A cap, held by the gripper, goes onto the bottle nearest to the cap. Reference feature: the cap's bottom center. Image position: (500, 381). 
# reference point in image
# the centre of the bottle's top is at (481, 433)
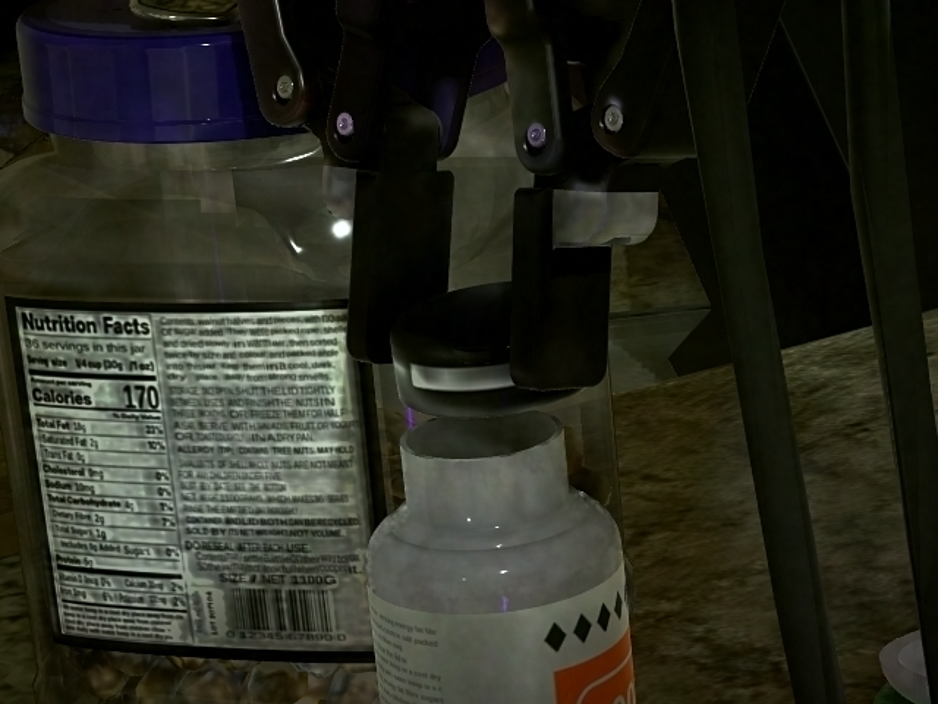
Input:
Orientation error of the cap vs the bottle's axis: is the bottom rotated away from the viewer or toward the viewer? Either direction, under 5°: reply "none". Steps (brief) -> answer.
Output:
If it were straight, the cap would be seen about 73° from end-on
It's seen about 71° from end-on
Its tail end leans 73 - 71 = 2° toward the viewer, so its bottom points away from the viewer
=> none

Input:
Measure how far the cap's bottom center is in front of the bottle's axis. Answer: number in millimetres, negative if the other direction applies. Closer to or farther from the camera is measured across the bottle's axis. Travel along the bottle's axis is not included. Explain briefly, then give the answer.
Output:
Bottom at (500, 381), bottle at (481, 433)
Gap along the axis ≈ 6.9 mm
Pushed straight on, it lands at (504, 415)
Its miss has a component of 16.4 px away from the viewer
Scale that way ≈ 1.59 px/mm
Offset = 16.4 / 1.59 = 10.3 mm
=> -10.3

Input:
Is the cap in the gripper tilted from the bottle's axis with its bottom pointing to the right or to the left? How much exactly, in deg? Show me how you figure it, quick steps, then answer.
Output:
Bottom at (500, 381)
10 mm back along its center line: (493, 333)
If it were straight, that would be at (495, 332)
The difference has a component of 2.5 px to the left
At about 5.15 px/mm, that's 2.5 / 5.15 = 0.5 mm
Its tail end leans asin(0.5 / 10) = 3° that way, so its bottom points to the right
=> Right, 3°

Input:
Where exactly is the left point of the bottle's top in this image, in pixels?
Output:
(399, 442)

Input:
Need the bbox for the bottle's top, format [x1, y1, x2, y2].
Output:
[400, 407, 562, 461]

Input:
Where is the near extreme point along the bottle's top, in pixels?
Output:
(483, 460)

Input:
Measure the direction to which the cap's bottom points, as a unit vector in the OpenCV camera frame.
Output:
[0.14, 0.94, 0.32]

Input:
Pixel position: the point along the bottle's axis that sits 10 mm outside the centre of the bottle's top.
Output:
(476, 384)
